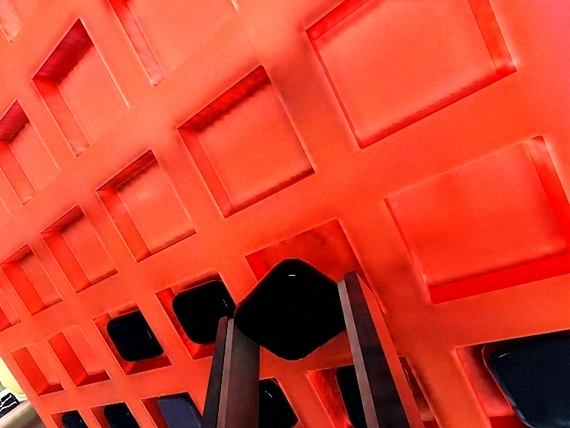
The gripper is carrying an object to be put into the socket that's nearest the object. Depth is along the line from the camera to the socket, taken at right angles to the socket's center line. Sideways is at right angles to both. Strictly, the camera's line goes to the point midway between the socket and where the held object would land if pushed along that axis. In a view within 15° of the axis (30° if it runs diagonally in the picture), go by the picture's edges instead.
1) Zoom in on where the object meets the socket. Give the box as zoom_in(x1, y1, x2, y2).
zoom_in(200, 120, 450, 370)
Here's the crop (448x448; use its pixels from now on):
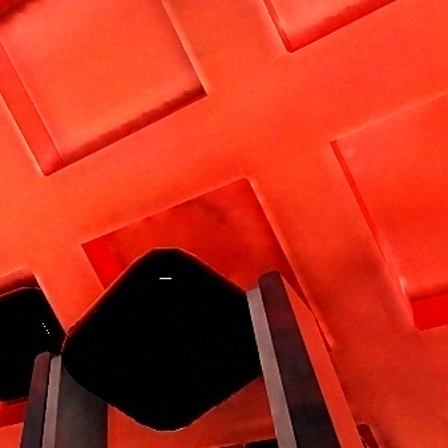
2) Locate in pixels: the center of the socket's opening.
[198, 294]
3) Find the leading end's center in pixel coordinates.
[168, 328]
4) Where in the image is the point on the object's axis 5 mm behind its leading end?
[165, 346]
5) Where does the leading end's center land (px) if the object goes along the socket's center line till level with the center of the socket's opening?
[192, 284]
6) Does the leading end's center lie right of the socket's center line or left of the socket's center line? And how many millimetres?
left, 3 mm
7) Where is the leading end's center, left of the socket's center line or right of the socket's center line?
left
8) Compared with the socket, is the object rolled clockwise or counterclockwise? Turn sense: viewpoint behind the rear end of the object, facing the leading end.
counterclockwise
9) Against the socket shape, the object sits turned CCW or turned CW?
CCW
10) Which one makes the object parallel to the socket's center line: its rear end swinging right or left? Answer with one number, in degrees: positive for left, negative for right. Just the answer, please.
12
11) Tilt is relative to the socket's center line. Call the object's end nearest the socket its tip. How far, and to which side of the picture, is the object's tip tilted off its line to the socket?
12° to the left
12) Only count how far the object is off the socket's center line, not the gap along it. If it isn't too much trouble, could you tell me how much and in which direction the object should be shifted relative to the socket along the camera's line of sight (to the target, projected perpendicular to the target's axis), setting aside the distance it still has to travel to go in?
2 mm away from the camera
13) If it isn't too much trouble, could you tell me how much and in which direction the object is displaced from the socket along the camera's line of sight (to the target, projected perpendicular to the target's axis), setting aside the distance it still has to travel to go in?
2 mm toward the camera
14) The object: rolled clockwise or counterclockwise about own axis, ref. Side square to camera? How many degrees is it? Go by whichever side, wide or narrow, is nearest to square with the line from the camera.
clockwise, 29°
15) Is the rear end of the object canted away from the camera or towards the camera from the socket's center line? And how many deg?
away, 7°
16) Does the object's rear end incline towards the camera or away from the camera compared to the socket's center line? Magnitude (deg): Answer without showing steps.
away, 7°
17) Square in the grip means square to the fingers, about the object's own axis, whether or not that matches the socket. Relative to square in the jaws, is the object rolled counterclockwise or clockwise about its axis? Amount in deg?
counterclockwise, 23°
